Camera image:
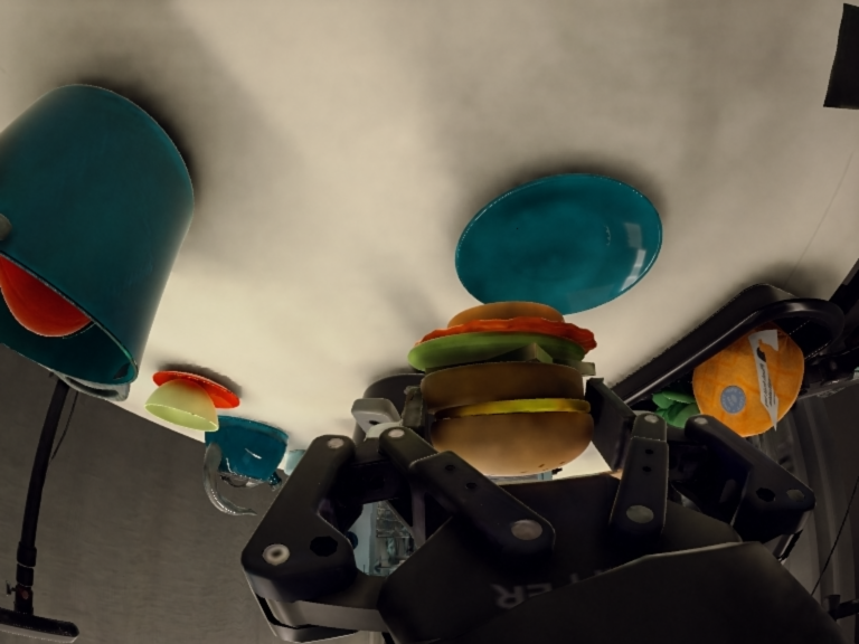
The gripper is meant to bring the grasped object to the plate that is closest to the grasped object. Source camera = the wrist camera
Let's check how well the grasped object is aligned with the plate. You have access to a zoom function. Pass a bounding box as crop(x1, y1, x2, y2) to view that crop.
crop(300, 120, 780, 600)
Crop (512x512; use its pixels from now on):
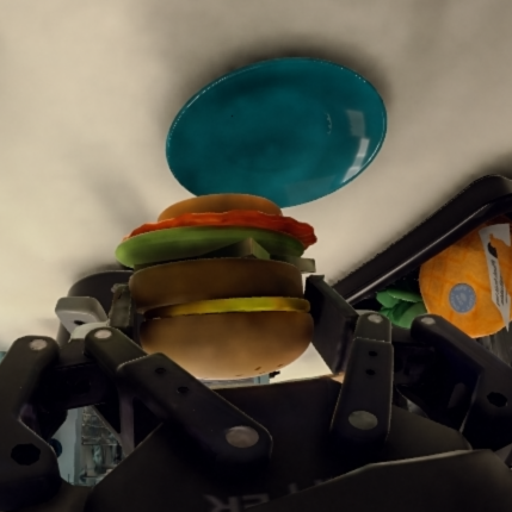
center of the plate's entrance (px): (279, 150)
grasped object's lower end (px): (219, 213)
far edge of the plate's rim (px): (282, 206)
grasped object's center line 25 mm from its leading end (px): (223, 272)
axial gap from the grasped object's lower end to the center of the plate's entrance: 24 mm
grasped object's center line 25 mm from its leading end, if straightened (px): (224, 269)
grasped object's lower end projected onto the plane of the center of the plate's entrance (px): (214, 166)
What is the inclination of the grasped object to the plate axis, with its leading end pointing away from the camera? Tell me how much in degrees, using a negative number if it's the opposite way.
-11.6
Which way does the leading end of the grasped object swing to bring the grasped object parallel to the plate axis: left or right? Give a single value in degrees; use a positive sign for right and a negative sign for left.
-2.8
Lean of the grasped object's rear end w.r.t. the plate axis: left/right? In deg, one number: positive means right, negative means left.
-2.8
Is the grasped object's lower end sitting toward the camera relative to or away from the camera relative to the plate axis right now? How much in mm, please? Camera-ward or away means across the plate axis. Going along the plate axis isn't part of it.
4 mm away
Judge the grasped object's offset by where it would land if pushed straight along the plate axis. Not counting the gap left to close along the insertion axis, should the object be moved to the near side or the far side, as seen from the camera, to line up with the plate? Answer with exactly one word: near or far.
near
